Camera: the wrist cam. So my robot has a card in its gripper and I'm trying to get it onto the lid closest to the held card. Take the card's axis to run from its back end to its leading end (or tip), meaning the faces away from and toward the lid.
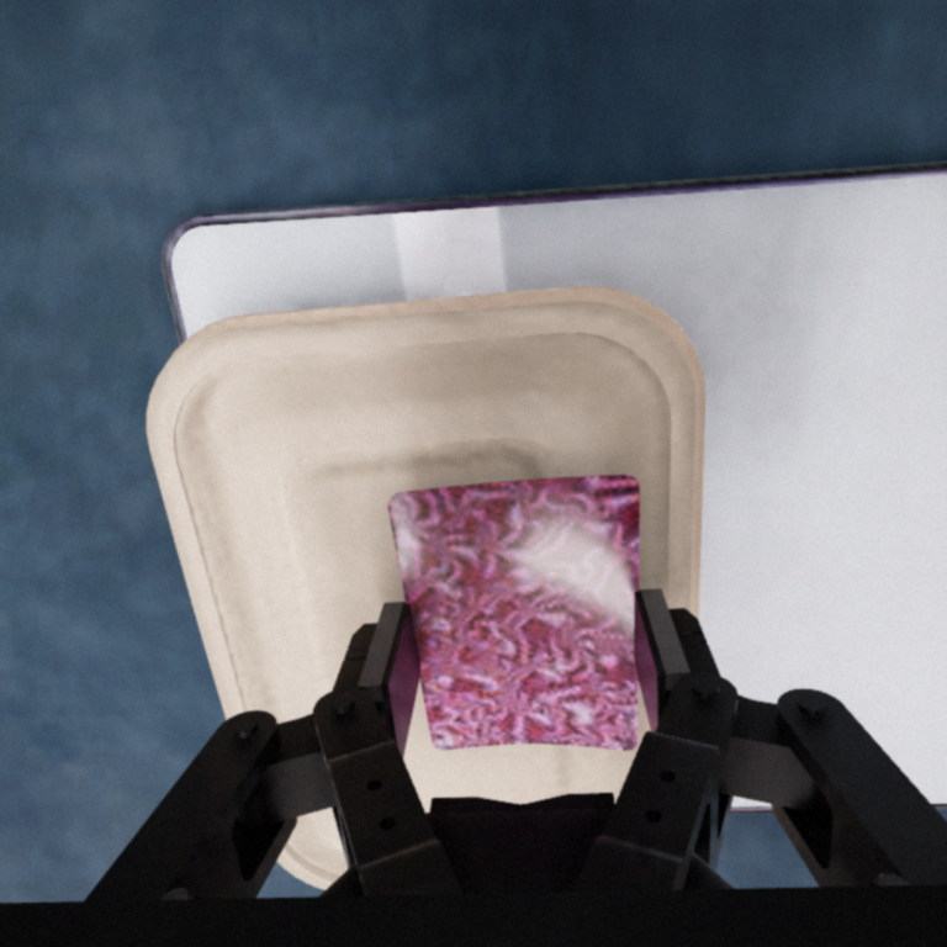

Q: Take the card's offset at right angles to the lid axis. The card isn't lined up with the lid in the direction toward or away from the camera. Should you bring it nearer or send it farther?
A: Farther
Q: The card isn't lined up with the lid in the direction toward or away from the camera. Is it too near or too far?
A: Too near
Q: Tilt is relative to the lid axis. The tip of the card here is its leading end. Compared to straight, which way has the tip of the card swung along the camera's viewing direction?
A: Toward the camera
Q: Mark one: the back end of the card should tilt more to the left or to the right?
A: left
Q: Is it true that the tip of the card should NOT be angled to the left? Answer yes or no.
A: yes
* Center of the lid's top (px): (442, 660)
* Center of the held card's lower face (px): (529, 626)
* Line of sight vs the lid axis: 39.0°
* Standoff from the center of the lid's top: 11.0 mm
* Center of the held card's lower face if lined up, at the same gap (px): (438, 686)
